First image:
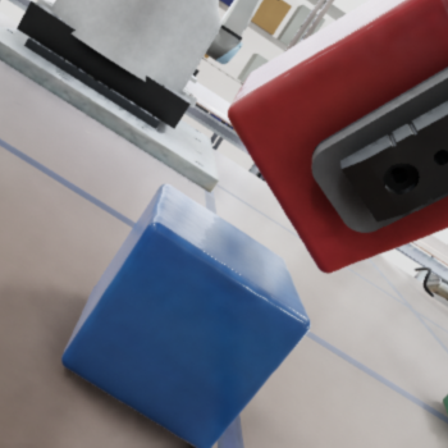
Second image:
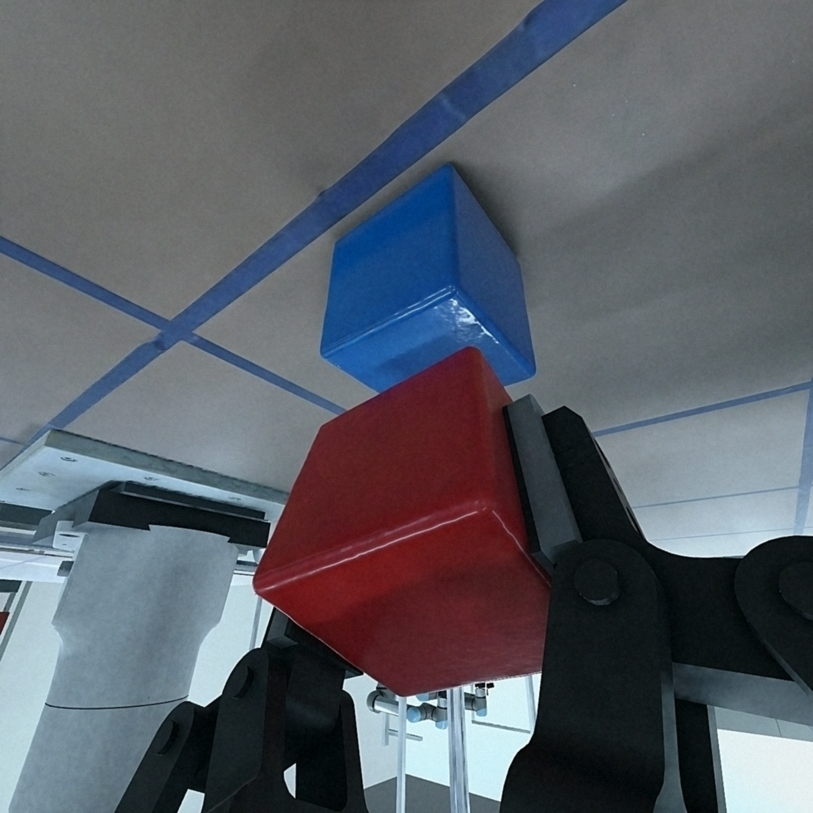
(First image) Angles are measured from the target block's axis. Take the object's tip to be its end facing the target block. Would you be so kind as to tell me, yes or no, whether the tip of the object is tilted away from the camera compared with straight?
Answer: Yes

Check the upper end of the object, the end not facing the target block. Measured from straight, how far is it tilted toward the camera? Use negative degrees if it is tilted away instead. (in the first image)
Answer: 8°

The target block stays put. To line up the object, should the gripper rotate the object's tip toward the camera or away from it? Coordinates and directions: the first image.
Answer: Rotate the tip 8° toward the camera.

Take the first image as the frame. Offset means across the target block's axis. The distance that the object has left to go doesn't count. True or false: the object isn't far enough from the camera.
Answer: True

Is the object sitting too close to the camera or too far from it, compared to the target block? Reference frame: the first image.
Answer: Too close

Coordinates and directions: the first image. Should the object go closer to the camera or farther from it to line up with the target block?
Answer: Farther

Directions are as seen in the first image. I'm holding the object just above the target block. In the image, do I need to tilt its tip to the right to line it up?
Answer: Yes

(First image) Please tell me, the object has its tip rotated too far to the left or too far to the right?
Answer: Too far to the left.

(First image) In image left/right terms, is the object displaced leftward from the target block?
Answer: Yes

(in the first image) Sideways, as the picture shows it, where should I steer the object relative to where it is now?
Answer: Further right
